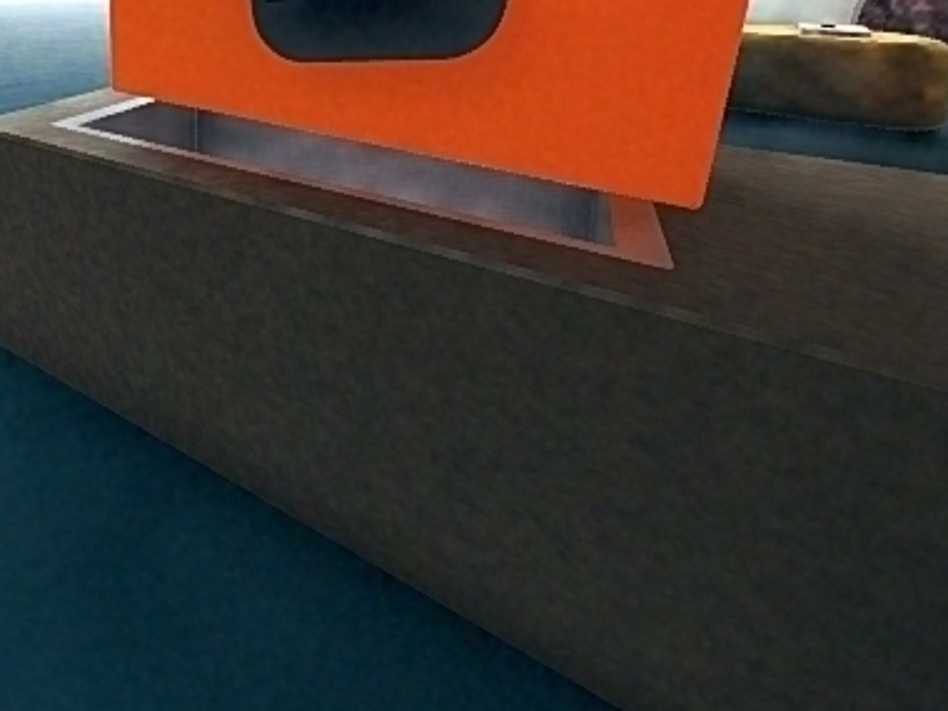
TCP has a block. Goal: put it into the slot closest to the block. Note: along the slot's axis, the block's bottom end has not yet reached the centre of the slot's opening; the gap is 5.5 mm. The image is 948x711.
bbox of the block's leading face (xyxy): [109, 50, 702, 213]

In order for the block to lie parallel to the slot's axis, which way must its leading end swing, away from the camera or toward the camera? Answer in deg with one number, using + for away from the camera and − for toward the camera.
-4
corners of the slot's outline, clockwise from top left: (75, 125), (195, 87), (600, 149), (616, 248)

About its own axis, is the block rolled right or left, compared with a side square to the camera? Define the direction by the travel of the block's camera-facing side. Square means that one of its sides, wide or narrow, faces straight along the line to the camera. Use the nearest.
left
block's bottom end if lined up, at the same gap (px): (325, 96)

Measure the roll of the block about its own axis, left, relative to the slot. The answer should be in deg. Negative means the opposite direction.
-3
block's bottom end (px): (367, 100)

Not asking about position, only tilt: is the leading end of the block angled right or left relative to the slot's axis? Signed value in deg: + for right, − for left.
-1

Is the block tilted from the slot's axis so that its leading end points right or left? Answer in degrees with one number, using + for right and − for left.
-1
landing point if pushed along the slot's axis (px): (365, 141)
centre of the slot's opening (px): (323, 136)
